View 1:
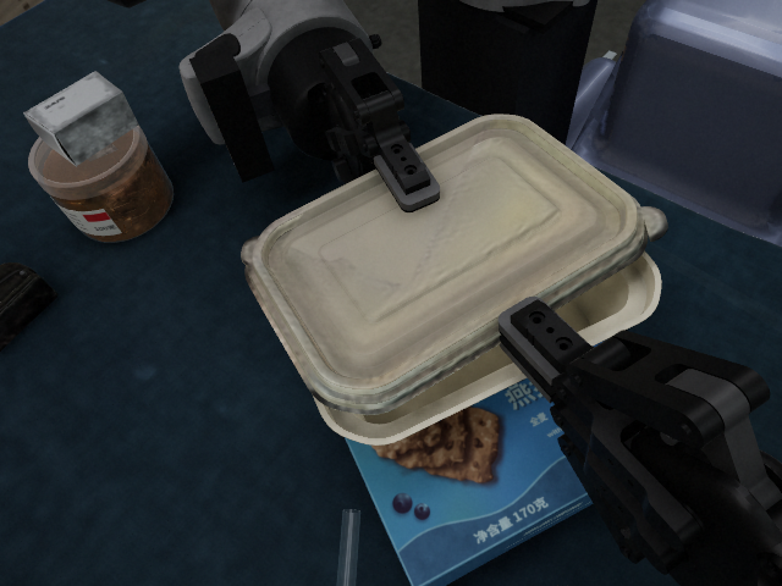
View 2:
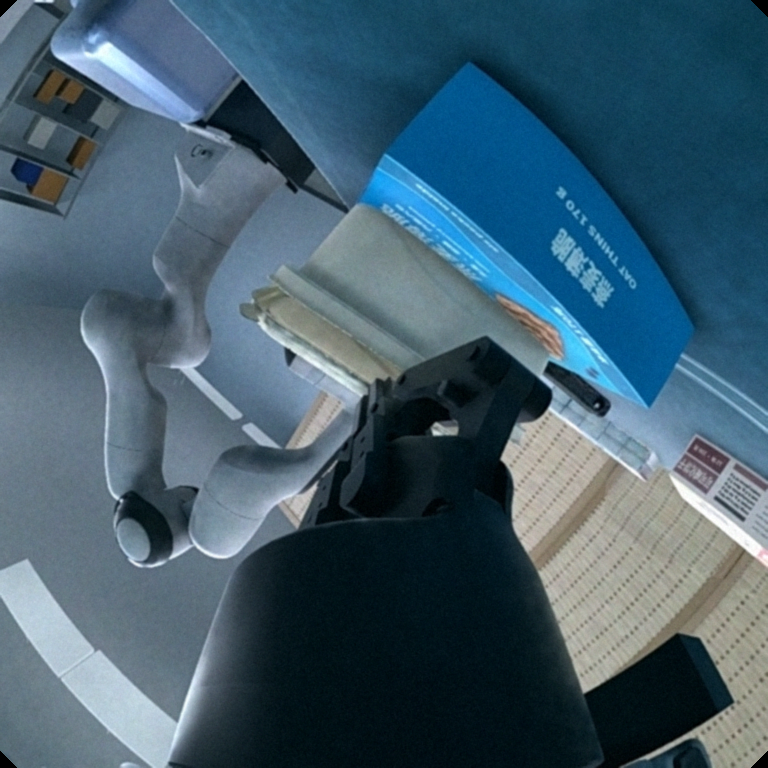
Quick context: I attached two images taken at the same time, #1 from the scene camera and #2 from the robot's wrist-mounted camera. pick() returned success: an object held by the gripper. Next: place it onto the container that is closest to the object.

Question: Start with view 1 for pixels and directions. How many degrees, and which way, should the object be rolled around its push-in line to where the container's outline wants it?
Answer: 6° clockwise.
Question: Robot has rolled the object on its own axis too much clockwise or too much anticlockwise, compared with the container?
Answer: anticlockwise
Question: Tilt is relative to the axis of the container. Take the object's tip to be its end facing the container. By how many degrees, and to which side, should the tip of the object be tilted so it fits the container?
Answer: 3° to the left
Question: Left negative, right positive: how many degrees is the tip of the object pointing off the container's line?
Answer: 3°
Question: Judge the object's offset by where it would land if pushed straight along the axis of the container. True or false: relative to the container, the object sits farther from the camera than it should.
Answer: True
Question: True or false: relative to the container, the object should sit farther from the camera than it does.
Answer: False
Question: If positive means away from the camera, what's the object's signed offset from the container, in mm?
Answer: +14.5 mm
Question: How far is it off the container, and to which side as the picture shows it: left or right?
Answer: 9.3 mm to the left
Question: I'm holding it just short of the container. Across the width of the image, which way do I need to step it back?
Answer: To the right.
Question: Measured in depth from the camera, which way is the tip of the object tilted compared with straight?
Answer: Toward the camera
